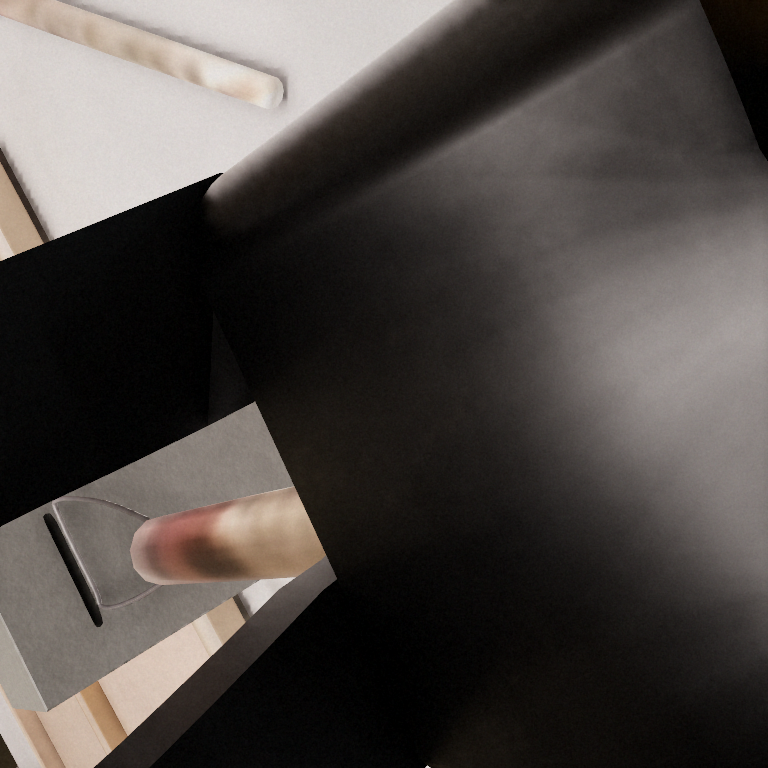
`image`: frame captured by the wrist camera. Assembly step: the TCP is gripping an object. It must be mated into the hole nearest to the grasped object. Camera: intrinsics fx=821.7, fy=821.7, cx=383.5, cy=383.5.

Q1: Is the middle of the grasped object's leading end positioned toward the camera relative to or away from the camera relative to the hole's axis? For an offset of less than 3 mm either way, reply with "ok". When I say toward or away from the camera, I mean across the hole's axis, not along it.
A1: ok
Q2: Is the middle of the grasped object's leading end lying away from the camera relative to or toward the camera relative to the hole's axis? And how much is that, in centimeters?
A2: Away, 0.14 cm
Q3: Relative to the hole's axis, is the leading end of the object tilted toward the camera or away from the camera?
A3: Toward
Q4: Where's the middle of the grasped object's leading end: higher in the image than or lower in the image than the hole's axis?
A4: Higher
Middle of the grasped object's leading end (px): [76, 555]
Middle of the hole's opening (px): [74, 569]
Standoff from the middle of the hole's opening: 0.27 cm
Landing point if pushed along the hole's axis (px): [74, 556]
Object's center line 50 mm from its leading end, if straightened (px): [129, 531]
